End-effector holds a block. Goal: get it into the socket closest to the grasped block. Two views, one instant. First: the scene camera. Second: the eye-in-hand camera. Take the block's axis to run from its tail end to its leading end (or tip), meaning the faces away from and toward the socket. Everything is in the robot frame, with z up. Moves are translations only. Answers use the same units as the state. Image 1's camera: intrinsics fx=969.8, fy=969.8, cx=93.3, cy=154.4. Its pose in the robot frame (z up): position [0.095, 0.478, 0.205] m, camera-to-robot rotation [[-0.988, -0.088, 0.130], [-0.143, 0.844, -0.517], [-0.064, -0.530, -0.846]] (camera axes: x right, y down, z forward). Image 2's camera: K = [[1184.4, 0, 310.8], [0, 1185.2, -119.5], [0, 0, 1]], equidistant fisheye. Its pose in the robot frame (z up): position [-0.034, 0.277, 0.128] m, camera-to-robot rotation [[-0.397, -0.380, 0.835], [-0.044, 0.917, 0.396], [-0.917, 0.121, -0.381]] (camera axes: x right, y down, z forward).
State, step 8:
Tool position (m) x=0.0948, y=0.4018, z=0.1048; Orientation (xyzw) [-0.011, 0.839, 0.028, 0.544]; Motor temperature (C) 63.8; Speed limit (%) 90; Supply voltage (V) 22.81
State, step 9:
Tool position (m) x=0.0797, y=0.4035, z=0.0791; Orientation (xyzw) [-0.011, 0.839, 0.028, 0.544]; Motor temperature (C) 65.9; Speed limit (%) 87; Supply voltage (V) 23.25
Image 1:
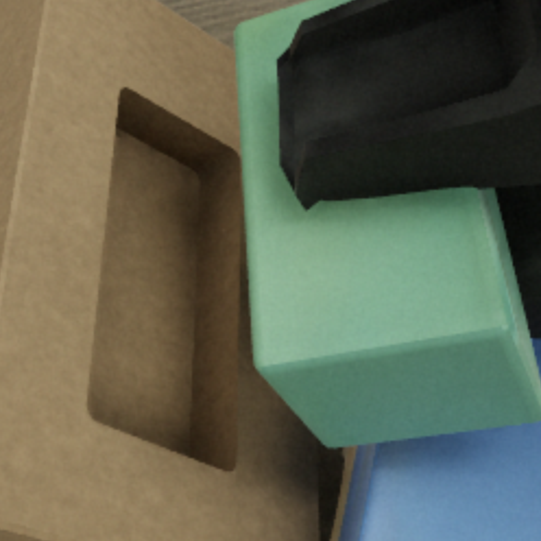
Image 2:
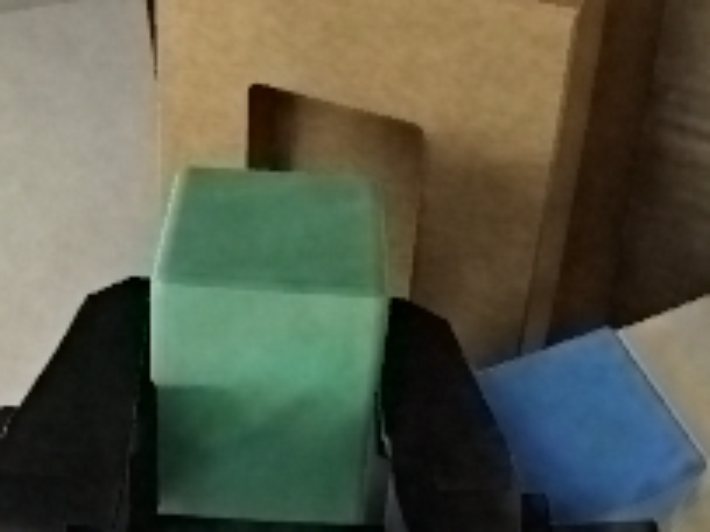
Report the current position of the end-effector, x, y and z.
x=0.0797, y=0.4035, z=0.0791
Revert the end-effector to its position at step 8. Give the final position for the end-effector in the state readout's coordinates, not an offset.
x=0.0948, y=0.4018, z=0.1048
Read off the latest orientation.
[-0.011, 0.839, 0.028, 0.544]
